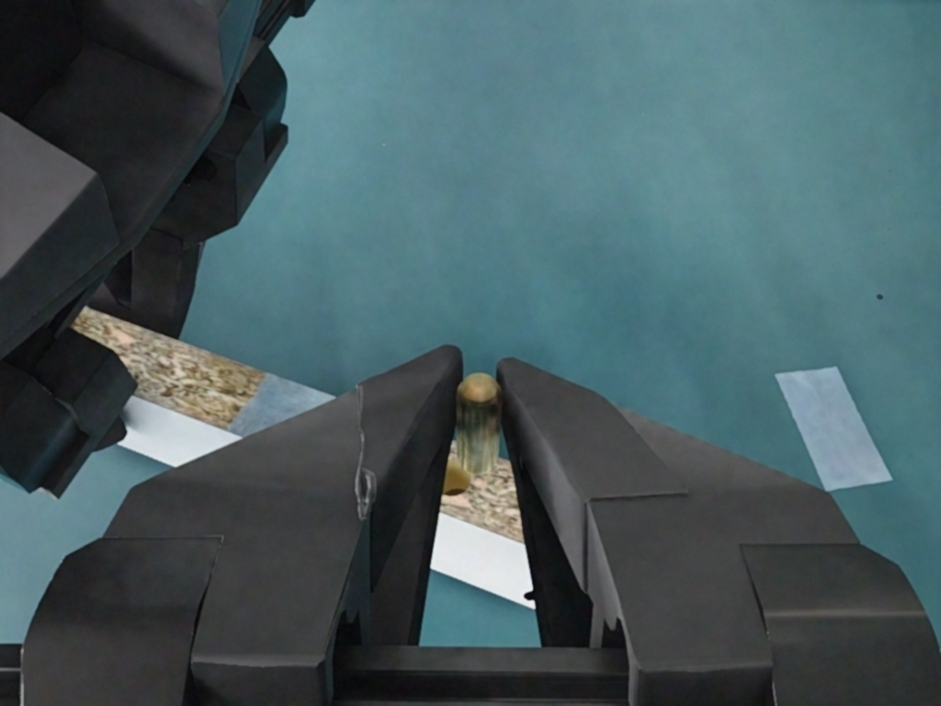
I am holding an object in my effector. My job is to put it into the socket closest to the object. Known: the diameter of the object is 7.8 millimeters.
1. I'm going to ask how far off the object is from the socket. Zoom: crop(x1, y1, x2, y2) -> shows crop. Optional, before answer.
crop(350, 380, 590, 620)
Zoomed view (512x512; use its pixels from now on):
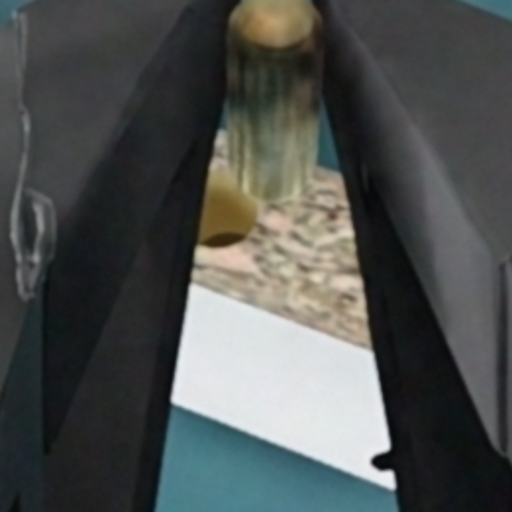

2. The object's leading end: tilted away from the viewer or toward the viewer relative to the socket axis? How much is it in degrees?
8.1° toward

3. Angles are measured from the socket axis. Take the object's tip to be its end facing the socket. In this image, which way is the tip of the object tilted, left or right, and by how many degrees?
Left, 5.5 degrees

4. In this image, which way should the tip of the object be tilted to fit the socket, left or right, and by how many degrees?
Right, 5.5 degrees

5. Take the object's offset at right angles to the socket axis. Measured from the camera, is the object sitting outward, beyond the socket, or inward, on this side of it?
Inward

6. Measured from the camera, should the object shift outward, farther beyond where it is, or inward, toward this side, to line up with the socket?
Outward

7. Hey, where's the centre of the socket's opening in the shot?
(216, 209)

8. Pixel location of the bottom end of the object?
(270, 174)

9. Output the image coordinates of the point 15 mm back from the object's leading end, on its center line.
(274, 82)

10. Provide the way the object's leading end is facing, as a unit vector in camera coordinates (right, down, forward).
[-0.01, 0.60, 0.80]

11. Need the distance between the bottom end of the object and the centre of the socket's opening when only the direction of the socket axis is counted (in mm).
16.2

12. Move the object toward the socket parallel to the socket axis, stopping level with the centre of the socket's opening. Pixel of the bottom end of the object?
(279, 236)

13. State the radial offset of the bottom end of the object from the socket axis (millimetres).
6.7

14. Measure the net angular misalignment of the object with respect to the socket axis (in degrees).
9.8
